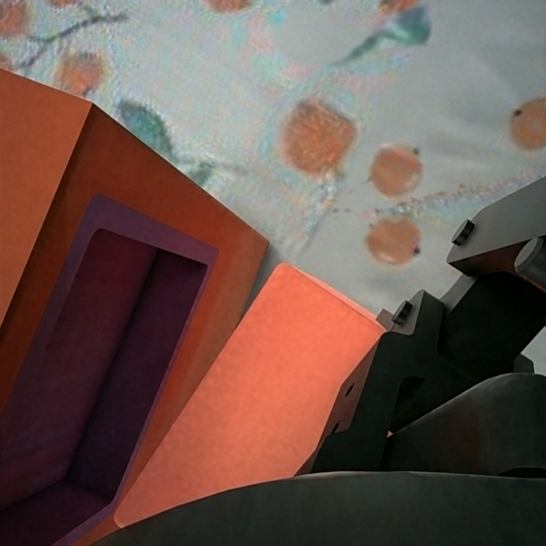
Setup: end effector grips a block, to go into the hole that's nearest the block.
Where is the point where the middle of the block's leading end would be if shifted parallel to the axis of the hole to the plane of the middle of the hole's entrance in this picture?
(171, 348)
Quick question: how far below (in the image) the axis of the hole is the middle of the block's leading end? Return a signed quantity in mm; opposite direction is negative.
-18
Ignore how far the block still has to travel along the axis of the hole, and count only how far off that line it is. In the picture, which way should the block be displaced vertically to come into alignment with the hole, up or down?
Down
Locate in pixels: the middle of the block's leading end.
(232, 375)
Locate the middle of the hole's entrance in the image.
(106, 399)
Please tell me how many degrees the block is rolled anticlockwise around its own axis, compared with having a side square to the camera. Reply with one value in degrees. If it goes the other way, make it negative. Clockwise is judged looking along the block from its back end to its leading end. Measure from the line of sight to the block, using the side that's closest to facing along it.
13
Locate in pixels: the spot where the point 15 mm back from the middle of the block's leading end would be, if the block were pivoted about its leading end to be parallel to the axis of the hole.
(281, 396)
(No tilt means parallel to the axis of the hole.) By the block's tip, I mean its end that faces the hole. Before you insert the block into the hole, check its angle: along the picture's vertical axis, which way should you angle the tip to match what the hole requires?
Down
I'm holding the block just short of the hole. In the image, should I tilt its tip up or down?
Down
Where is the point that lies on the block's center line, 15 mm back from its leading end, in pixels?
(275, 406)
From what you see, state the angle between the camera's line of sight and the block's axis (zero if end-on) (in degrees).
81
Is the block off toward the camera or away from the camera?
away from the camera
